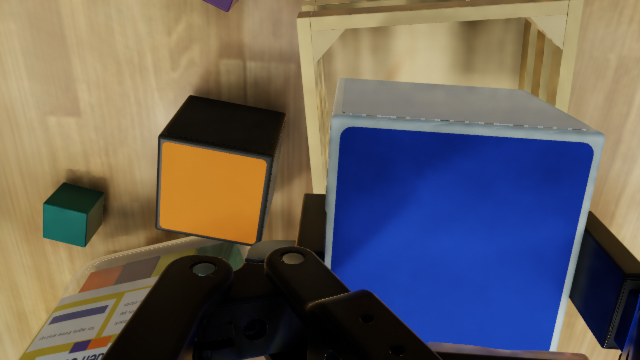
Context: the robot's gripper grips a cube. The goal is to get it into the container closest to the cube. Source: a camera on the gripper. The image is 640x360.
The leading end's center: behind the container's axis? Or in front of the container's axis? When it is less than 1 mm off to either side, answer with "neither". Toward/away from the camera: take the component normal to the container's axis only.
In front
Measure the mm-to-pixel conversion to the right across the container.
2.2
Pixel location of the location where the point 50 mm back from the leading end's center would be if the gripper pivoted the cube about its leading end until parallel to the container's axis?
x=435, y=245
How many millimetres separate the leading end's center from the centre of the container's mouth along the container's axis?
24.2 mm
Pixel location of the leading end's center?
x=420, y=171
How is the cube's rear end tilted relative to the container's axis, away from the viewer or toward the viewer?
Toward
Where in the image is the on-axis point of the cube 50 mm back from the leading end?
x=439, y=220
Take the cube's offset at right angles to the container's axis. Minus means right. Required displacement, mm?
-3.6 mm
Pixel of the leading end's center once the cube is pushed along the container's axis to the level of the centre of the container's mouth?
x=415, y=145
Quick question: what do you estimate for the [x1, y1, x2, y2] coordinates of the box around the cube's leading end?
[326, 76, 525, 258]
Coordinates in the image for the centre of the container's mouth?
x=432, y=186
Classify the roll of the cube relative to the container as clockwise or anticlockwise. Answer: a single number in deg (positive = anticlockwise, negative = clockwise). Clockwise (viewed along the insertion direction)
-7
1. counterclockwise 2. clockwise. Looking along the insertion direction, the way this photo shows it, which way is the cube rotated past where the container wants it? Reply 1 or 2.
2
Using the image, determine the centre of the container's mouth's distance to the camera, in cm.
25.5 cm
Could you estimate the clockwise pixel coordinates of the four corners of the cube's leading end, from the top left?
x=338, y=76, x=525, y=89, x=495, y=258, x=326, y=245
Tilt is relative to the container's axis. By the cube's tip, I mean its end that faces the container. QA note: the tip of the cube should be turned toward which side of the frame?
Right
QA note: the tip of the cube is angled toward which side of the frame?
Left
